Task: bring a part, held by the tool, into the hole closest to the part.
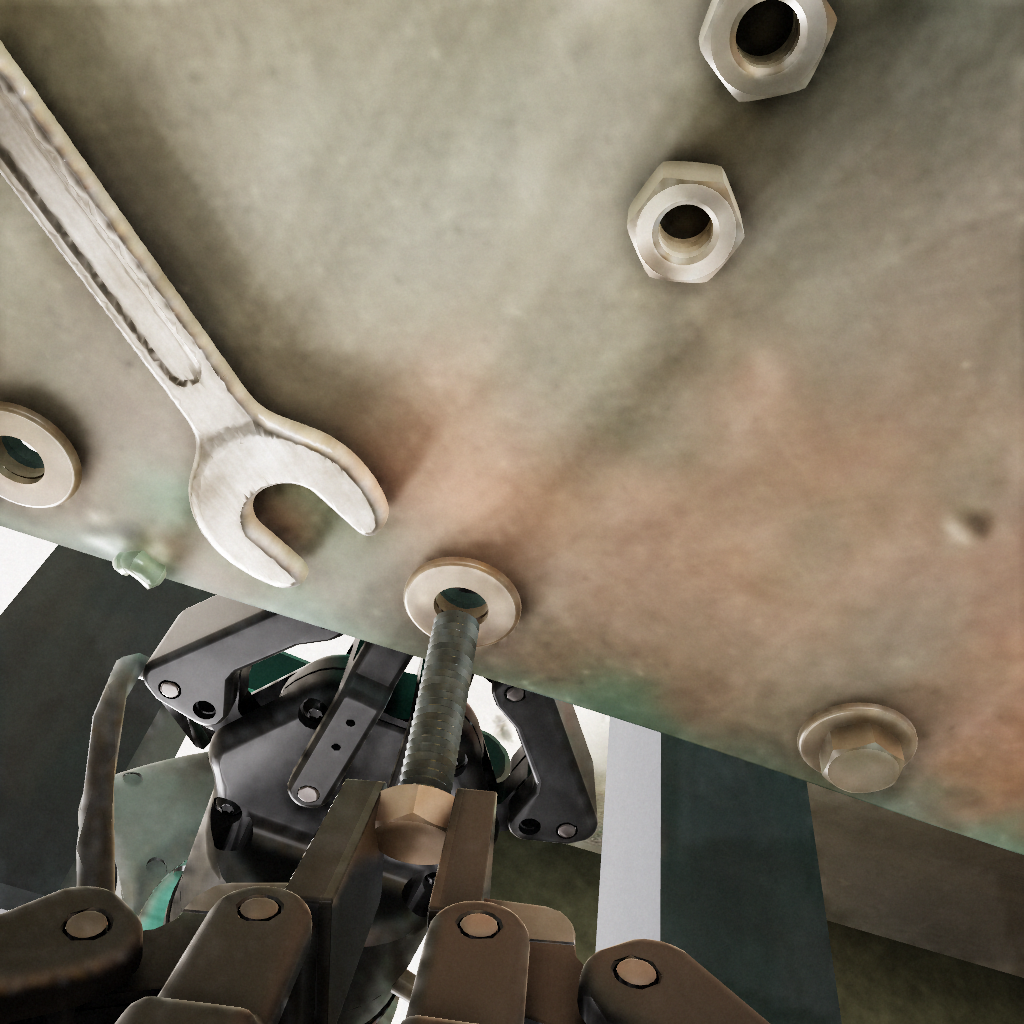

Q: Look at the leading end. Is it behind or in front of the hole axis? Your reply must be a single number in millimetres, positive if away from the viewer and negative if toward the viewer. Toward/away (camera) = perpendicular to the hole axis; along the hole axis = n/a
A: -0.7
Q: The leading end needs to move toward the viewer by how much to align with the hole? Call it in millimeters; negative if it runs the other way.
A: -0.7
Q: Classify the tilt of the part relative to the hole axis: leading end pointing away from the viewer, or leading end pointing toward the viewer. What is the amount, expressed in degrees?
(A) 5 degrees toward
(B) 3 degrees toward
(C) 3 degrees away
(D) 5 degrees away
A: A
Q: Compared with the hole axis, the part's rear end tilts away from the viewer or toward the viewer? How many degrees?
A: 5 degrees away
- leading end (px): [457, 622]
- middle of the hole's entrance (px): [461, 607]
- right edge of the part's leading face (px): [480, 627]
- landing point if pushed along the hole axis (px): [461, 604]
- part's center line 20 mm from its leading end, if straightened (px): [437, 699]
